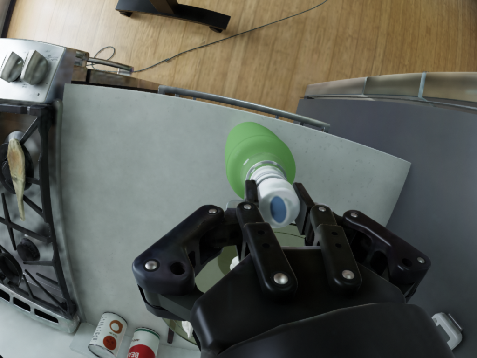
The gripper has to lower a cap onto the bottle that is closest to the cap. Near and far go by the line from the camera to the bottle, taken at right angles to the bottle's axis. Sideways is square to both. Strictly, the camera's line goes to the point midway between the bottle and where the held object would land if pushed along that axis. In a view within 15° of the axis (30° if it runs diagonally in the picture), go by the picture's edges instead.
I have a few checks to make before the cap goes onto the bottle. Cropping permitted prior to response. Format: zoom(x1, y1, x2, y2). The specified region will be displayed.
zoom(230, 130, 330, 230)
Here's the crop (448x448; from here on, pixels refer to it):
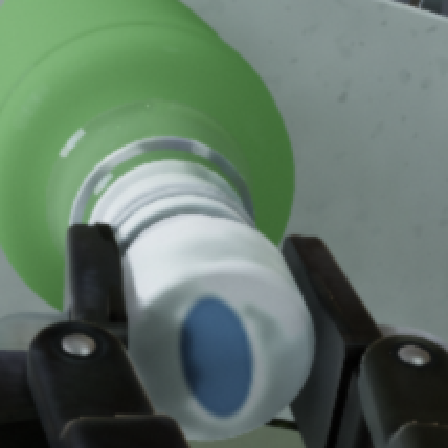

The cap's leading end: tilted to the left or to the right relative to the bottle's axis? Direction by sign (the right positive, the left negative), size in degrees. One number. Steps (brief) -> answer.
Leading end at (199, 304)
10 mm back along its center line: (209, 335)
If it were straight, that would be at (212, 331)
The difference has a component of 4.5 px to the left
At about 6.75 px/mm, that's 4.5 / 6.75 = 0.7 mm
Its back end leans asin(0.7 / 10) = 4° that way, so its leading end points to the right
Answer: 4

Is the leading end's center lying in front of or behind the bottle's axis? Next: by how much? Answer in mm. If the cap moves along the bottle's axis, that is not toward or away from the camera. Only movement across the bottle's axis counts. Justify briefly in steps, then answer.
Leading end at (199, 304), bottle at (187, 280)
Gap along the axis ≈ 3.6 mm
Pushed straight on, it lands at (195, 295)
Its miss has a component of 17.5 px away from the viewer
Scale that way ≈ 5.68 px/mm
Offset = 17.5 / 5.68 = 3.1 mm
Answer: 3.1 mm behind

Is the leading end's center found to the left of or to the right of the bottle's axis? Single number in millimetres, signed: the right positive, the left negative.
0.1

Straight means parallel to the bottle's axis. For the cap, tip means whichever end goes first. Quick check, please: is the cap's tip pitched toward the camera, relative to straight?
Yes

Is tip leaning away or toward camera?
toward
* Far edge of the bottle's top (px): (218, 345)
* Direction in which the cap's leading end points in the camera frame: [-0.01, -0.39, 0.92]
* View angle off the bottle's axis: 25°
